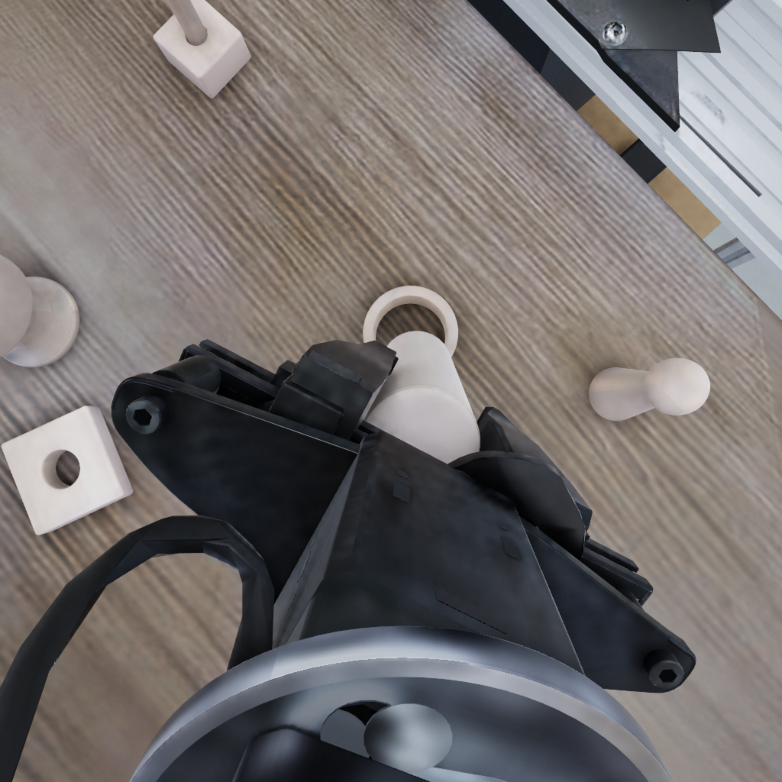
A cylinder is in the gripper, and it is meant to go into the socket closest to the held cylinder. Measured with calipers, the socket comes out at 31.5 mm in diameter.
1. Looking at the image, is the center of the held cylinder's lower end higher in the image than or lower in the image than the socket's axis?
lower
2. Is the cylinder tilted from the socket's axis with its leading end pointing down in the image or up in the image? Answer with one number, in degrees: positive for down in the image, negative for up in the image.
-18
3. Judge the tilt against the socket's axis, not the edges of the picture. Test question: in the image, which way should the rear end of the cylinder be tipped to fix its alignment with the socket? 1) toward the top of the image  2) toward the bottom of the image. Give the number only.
1
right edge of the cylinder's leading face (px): (451, 365)
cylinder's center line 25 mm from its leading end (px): (416, 380)
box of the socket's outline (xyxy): [373, 295, 447, 369]
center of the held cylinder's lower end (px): (416, 366)
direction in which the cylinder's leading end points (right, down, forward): [0.04, -0.26, 0.97]
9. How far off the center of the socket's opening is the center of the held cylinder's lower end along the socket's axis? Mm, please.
Can't tell exactly when looking along the axis: roughly 0 to 20 mm. A side view would help.
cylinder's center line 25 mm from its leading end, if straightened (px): (417, 358)
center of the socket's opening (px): (410, 332)
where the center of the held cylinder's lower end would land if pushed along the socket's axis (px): (416, 367)
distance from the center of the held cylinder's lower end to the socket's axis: 15.3 mm
